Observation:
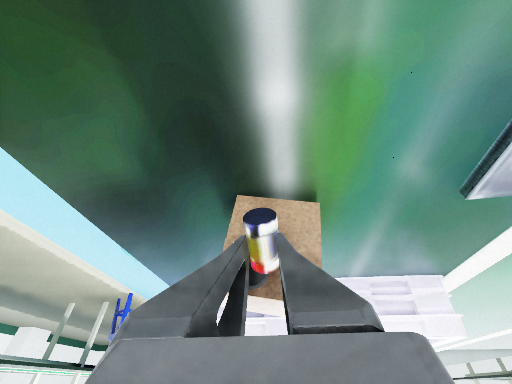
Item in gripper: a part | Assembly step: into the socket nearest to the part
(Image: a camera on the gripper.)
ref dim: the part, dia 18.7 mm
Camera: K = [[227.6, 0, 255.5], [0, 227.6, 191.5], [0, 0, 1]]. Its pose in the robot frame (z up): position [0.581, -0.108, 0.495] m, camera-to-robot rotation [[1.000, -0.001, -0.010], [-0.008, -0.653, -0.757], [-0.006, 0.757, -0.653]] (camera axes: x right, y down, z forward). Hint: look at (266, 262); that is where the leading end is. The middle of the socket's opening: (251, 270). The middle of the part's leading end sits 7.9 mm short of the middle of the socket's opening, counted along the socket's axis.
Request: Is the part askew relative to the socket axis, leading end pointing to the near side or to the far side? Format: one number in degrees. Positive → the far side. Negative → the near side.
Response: -24
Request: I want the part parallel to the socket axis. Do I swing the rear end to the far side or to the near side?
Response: Near side
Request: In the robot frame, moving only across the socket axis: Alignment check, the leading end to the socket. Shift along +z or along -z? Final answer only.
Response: +z
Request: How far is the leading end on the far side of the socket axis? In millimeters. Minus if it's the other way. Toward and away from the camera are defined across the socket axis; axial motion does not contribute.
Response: +0.7
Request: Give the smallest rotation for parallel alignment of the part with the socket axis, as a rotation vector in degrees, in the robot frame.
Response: [24, 1, -6]
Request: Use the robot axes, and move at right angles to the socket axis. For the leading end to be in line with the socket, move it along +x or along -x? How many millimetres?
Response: 9.8 mm -x
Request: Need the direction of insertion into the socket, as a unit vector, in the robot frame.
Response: [0.03, -1.00, 0.00]
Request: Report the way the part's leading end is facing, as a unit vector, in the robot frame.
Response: [0.13, -0.91, 0.40]
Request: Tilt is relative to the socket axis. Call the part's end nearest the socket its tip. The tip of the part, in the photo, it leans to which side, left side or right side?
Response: right
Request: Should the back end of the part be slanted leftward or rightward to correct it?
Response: It should be slanted rightward.
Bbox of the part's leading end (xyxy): [251, 252, 281, 274]
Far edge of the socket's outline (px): (250, 255)
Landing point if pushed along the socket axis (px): (266, 268)
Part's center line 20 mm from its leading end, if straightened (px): (266, 247)
